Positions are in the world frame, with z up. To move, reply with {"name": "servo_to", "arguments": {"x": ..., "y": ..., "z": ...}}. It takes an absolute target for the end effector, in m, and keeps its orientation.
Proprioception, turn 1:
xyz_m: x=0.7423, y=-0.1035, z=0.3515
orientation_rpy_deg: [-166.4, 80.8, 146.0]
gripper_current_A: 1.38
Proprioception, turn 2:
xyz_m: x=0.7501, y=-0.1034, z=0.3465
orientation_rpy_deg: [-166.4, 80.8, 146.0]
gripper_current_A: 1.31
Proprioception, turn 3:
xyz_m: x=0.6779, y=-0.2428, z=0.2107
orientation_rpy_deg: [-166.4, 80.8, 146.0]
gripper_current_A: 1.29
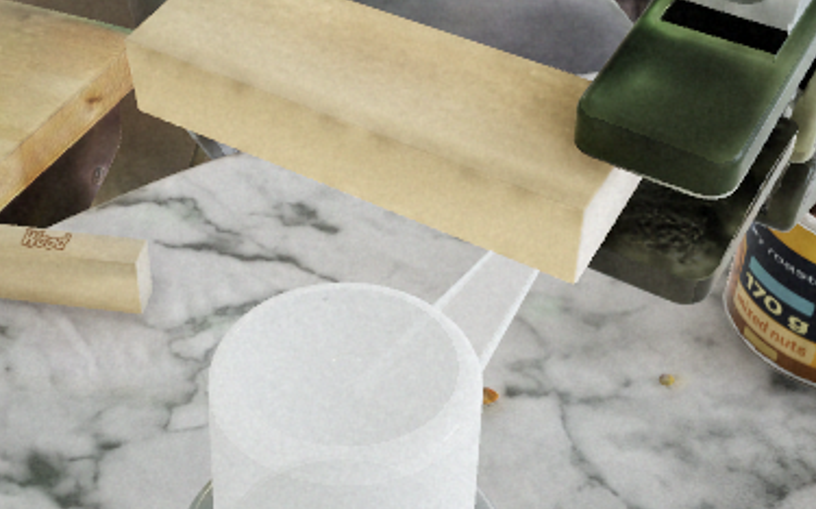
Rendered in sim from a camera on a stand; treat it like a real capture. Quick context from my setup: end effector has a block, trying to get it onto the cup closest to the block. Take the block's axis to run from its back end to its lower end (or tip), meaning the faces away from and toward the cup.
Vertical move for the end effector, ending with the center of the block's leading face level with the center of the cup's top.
{"name": "servo_to", "arguments": {"x": 0.6779, "y": -0.2428, "z": 0.1763}}
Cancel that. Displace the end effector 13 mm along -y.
{"name": "servo_to", "arguments": {"x": 0.6779, "y": -0.2558, "z": 0.2107}}
